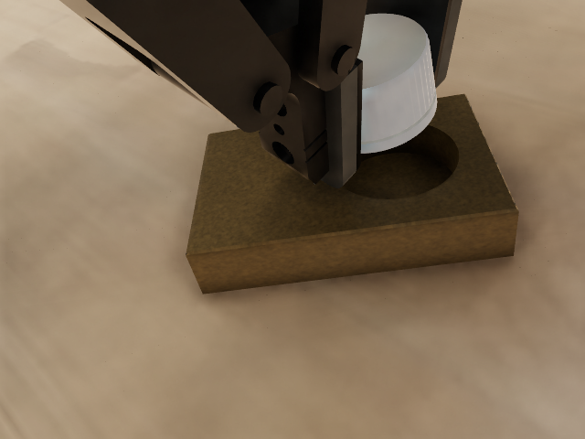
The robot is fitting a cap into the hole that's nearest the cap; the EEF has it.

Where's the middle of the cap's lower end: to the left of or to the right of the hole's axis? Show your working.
Lower end at (373, 110), hole at (392, 157)
Gap along the axis ≈ 12.1 mm
Pushed straight in, it lands at (377, 150)
Its miss has a component of 14.7 px to the left
Scale that way ≈ 3.92 px/mm
Offset = 14.7 / 3.92 = 3.8 mm
=> left
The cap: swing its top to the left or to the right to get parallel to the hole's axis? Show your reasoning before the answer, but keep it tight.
Lower end at (373, 110)
10 mm back along its center line: (366, 77)
If it were straight, that would be at (370, 74)
The difference has a component of 3.9 px to the left
At about 4.3 px/mm, that's 3.9 / 4.3 = 0.9 mm
Its top leans asin(0.9 / 10) = 5° that way, so its lower end points to the right
=> right
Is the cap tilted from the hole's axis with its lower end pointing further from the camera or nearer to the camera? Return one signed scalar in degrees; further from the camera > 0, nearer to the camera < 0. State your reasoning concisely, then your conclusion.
Lower end at (373, 110)
10 mm back along its center line: (366, 77)
If it were straight, that would be at (370, 74)
The difference has a component of 2.3 px nearer to the camera
At about 2.11 px/mm, that's 2.3 / 2.11 = 1.1 mm
Its top leans asin(1.1 / 10) = 6° that way, so its lower end points further from the camera
=> 6
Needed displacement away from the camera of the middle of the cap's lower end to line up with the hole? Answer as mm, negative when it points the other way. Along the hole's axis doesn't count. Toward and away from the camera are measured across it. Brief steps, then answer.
Lower end at (373, 110), hole at (392, 157)
Gap along the axis ≈ 12.1 mm
Pushed straight in, it lands at (377, 150)
Its miss has a component of 8.4 px further from the camera
Scale that way ≈ 2.31 px/mm
Offset = 8.4 / 2.31 = 3.6 mm
=> -3.6
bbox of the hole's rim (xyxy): [329, 121, 459, 199]
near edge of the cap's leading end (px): (377, 152)
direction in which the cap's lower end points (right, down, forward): [0.27, 0.64, 0.72]
